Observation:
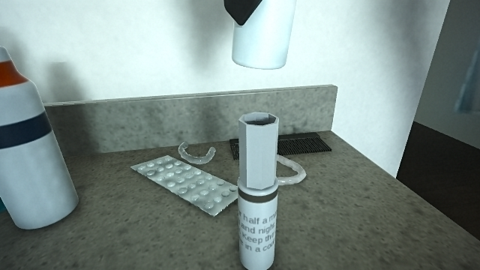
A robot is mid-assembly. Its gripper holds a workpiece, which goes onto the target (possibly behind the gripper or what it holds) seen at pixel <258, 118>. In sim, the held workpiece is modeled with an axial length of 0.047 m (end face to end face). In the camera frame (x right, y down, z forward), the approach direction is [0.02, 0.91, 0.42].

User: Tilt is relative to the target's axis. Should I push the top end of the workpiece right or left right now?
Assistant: Left
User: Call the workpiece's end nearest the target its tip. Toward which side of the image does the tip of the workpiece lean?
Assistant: Left
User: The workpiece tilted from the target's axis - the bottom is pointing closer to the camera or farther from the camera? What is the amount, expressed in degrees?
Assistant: farther, 3 deg
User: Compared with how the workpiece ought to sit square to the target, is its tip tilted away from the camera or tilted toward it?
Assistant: Away from the camera
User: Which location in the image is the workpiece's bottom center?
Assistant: (258, 63)
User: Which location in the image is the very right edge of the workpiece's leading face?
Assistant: (284, 66)
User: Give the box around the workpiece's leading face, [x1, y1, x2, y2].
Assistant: [231, 58, 284, 70]
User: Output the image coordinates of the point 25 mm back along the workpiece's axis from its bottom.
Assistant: (264, 13)
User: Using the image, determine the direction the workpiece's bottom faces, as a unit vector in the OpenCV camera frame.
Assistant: [-0.08, 0.88, 0.47]
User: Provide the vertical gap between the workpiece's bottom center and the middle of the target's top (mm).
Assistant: 32.2 mm
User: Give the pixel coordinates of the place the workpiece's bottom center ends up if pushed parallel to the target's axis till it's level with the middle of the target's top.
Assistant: (257, 118)
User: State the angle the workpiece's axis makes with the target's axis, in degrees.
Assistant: 7 deg
